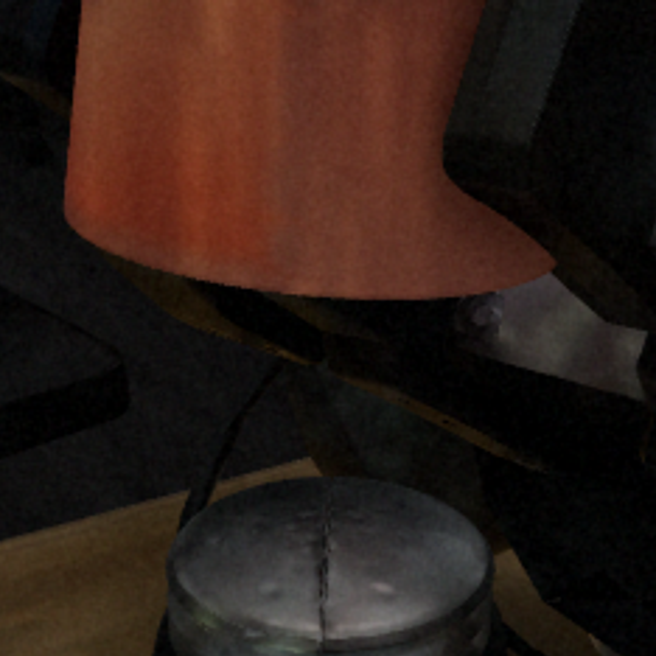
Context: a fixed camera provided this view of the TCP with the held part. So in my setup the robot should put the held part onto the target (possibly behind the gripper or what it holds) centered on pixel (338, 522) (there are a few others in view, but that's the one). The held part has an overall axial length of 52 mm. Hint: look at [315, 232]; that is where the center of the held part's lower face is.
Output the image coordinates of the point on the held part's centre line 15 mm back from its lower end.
[331, 27]
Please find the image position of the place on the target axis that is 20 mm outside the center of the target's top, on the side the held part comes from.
[342, 311]
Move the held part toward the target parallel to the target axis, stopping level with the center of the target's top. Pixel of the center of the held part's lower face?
[313, 538]
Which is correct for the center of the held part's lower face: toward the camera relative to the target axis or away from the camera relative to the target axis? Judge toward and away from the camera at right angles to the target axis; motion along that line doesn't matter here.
toward
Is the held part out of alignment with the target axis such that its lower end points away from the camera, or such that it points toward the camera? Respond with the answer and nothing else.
toward
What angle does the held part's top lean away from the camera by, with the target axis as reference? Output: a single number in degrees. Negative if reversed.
+5.5
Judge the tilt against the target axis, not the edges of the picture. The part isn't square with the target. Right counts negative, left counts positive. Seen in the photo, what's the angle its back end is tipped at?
-4.0°
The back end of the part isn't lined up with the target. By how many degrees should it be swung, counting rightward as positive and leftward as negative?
-4.0°
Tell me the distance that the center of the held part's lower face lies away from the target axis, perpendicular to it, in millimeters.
3.9 mm
